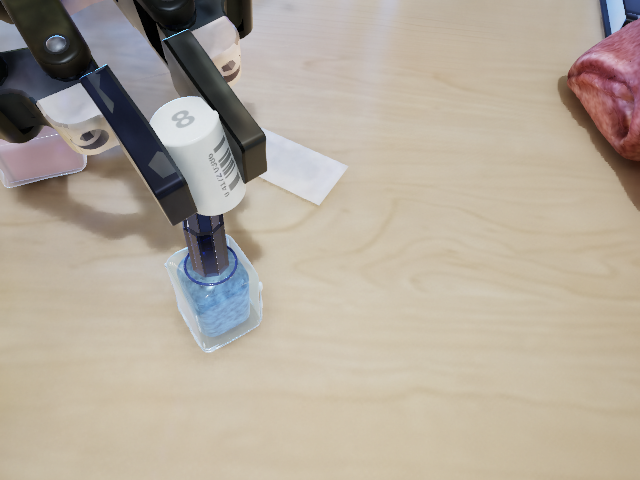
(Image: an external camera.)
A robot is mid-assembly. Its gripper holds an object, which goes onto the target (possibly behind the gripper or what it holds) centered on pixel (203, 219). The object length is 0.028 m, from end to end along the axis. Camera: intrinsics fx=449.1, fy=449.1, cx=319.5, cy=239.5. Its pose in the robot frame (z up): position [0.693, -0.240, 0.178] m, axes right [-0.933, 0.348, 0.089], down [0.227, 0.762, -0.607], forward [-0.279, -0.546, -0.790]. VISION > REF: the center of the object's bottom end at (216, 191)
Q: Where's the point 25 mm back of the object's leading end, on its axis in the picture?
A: (186, 127)
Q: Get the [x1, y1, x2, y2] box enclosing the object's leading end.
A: [186, 168, 246, 216]
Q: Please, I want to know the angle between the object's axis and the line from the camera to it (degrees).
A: 43°
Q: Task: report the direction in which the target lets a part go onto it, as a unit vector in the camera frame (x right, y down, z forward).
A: [-0.09, 0.61, 0.79]
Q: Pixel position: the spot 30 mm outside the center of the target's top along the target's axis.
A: (189, 147)
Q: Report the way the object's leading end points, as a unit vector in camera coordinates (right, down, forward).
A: [0.10, 0.54, 0.84]
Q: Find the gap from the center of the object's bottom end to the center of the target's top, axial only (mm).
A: 15.0 mm
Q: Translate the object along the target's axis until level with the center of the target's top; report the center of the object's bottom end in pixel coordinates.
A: (220, 224)
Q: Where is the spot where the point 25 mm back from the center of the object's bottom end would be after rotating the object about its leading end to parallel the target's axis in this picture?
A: (206, 121)
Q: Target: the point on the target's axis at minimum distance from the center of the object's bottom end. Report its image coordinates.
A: (197, 186)
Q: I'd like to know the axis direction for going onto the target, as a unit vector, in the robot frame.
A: [0.00, 0.00, -1.00]
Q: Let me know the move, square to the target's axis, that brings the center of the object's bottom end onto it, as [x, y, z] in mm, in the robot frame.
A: [4.9, -3.2, 0.0]
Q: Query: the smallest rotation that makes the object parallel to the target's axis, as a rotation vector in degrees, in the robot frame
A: [1, -12, 0]
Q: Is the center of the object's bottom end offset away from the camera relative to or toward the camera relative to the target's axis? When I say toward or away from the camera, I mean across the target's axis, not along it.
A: toward
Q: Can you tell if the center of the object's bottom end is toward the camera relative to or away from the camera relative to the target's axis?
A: toward
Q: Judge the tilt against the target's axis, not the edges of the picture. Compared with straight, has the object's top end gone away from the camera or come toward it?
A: Toward
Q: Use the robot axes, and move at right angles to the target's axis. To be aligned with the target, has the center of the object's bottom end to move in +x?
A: yes
